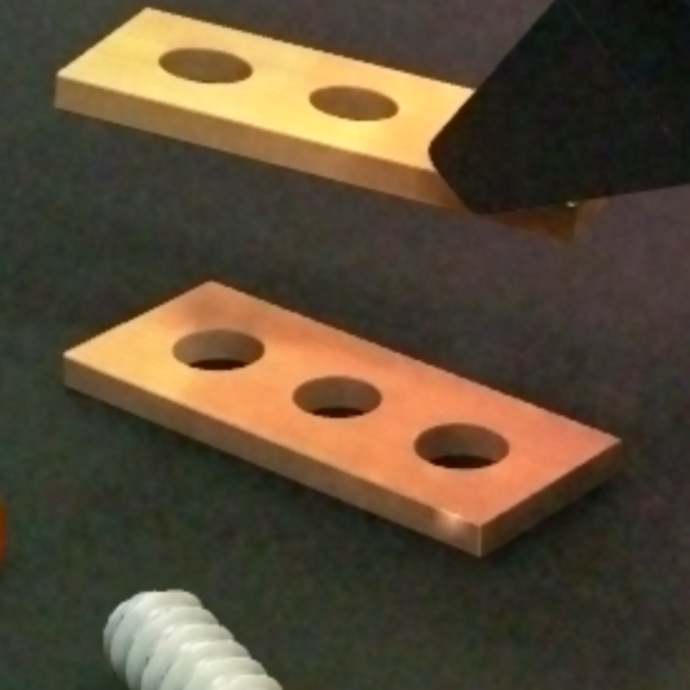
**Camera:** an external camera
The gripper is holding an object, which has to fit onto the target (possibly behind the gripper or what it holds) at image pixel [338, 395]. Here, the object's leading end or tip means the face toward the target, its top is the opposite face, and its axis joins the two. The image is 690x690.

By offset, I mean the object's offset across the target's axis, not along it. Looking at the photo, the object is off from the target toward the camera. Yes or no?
No

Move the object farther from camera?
No

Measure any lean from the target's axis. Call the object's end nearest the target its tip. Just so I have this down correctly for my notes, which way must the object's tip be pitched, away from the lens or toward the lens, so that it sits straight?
Away

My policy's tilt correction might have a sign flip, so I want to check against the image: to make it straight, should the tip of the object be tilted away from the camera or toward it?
The tip should be tilted away from the camera.

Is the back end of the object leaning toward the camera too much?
No

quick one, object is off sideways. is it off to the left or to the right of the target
to the right

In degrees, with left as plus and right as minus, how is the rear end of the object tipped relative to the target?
-6°

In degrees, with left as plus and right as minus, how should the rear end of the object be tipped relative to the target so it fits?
+6°

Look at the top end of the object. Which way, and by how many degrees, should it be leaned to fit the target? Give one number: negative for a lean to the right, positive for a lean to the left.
+6°

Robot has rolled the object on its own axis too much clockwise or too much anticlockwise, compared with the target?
anticlockwise
